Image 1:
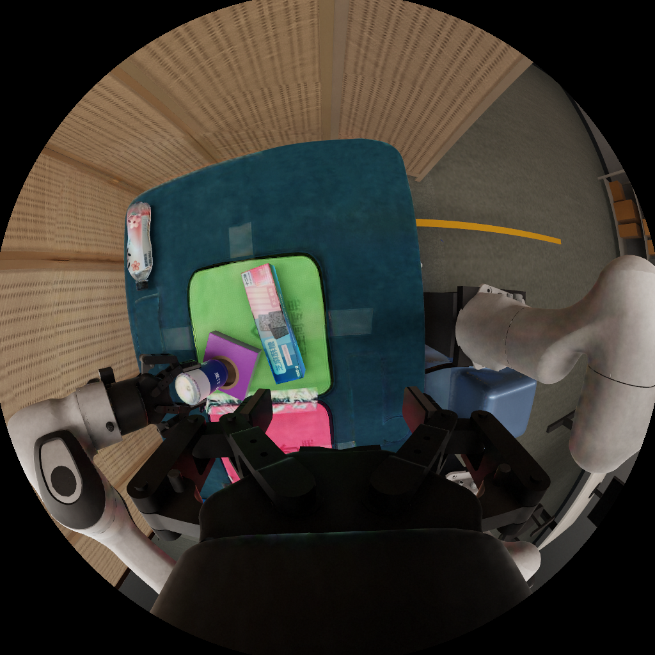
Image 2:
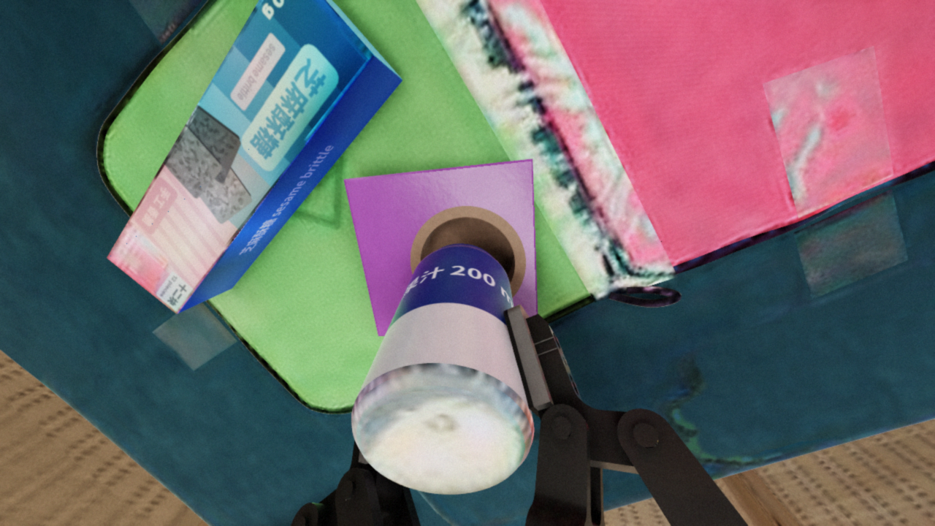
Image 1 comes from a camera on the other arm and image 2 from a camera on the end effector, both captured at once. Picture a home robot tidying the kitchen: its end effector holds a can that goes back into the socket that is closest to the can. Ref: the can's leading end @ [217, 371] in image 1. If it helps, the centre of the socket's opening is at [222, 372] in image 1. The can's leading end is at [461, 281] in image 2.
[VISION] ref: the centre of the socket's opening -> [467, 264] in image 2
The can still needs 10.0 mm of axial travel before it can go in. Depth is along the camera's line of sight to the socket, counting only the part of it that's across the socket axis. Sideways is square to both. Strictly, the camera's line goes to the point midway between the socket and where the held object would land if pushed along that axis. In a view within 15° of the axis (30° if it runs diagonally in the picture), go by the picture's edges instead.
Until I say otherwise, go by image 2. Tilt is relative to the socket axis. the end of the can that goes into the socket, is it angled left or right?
left
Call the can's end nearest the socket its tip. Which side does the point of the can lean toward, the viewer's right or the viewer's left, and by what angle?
The viewer's left, 5°
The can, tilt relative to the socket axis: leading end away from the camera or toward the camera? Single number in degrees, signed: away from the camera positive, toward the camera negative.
-6
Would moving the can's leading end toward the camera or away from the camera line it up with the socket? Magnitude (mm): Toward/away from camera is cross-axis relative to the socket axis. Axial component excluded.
toward, 8 mm
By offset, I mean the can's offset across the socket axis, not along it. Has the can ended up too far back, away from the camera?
Yes
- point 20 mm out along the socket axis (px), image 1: [218, 376]
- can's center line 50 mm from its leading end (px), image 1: [203, 380]
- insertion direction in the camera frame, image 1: [0.00, -0.15, 0.99]
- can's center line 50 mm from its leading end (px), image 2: [454, 336]
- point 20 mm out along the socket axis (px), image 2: [463, 275]
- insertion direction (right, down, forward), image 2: [0.10, -0.31, 0.94]
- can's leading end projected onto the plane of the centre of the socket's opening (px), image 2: [463, 275]
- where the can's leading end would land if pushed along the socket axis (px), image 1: [219, 370]
